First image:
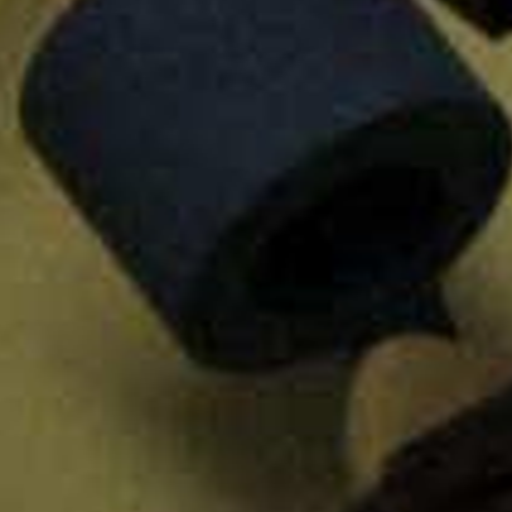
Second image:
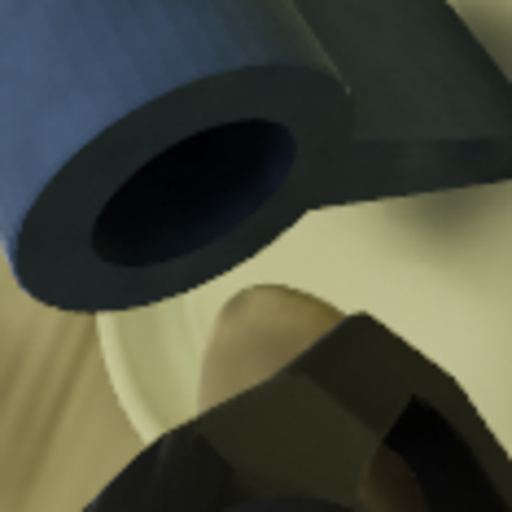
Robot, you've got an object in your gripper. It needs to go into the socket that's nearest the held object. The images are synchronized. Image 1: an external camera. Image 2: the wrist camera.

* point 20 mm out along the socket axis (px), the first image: x=455, y=375
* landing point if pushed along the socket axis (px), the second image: x=199, y=215
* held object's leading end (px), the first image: x=382, y=345
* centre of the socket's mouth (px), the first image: x=350, y=238
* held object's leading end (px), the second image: x=241, y=293
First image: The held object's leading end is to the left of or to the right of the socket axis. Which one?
left
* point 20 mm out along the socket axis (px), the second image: x=275, y=339
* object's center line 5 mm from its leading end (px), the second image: x=260, y=332
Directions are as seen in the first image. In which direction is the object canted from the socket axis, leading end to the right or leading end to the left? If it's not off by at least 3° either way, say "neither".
right
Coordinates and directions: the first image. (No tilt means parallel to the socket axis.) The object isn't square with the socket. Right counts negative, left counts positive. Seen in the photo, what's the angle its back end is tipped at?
5°
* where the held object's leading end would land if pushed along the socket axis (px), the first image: x=324, y=268
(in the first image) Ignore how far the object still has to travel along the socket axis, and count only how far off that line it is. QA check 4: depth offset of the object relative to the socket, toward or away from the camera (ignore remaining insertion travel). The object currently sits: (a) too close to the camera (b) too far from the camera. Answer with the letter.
b
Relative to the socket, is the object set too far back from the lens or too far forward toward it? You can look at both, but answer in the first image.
Too far back from the lens, 2.0 mm.
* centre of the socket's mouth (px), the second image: x=196, y=193
